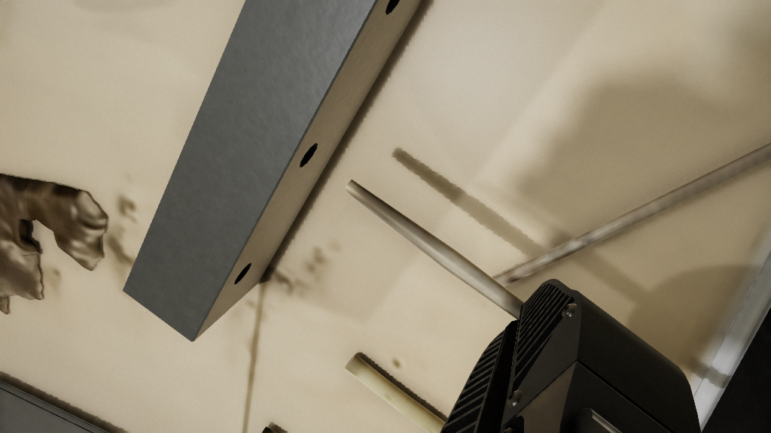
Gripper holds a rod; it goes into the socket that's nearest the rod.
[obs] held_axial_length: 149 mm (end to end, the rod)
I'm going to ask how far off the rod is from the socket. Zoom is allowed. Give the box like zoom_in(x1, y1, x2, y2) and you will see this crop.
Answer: zoom_in(250, 100, 420, 270)
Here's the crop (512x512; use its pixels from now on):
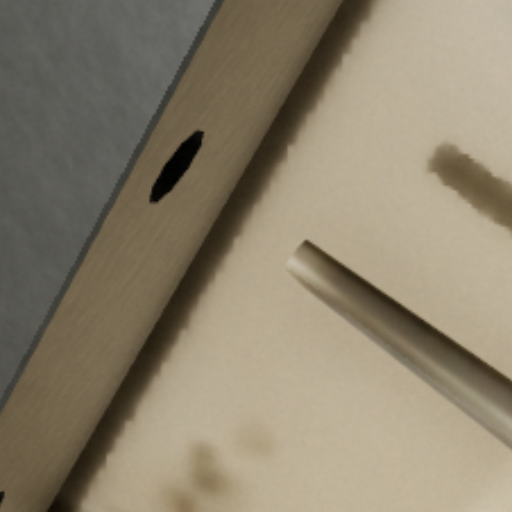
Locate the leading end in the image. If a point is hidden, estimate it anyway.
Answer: [295, 255]
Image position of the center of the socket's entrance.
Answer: [176, 166]
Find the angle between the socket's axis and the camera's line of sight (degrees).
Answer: 77
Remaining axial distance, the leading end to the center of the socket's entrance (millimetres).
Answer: 15.1 mm
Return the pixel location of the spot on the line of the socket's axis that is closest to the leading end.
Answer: [299, 254]
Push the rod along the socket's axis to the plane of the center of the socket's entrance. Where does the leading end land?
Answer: [170, 166]
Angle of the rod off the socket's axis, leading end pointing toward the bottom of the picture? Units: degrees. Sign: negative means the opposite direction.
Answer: -1
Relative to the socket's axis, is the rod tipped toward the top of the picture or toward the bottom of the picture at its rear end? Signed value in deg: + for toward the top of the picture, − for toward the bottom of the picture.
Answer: -1
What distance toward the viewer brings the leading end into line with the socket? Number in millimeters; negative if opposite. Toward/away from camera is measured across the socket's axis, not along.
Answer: -2.2
